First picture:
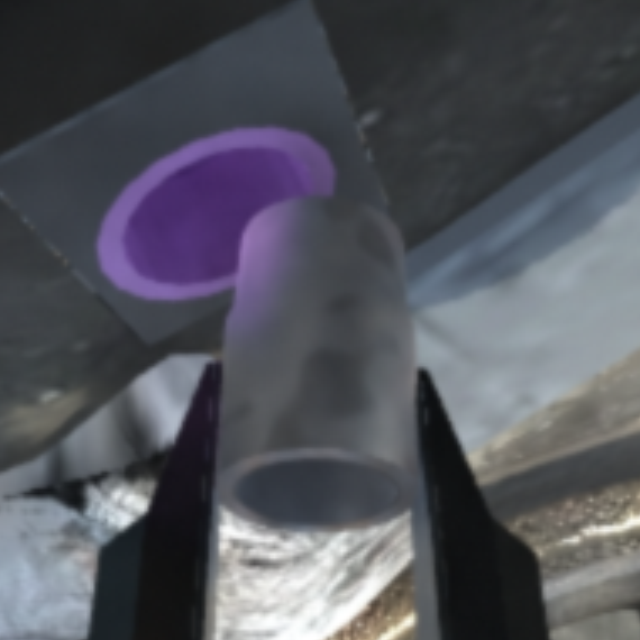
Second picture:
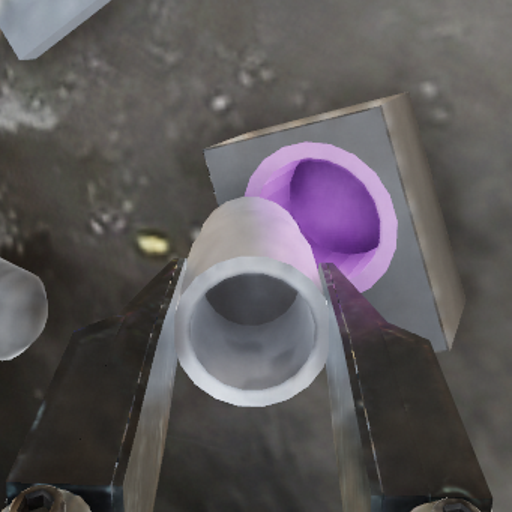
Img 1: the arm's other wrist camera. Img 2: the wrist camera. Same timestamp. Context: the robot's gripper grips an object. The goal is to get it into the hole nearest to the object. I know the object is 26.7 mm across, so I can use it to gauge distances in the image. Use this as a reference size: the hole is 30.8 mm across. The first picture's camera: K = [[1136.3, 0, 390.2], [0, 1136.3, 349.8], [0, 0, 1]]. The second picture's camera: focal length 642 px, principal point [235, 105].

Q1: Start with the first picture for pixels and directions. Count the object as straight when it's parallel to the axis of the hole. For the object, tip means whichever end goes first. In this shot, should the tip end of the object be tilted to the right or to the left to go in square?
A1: It should be tilted to the left.
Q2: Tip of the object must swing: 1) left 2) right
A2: 1
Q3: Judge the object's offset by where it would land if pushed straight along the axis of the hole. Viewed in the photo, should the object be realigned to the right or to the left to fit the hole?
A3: Left
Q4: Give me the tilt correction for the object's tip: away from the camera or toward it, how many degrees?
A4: Toward the camera, 8°
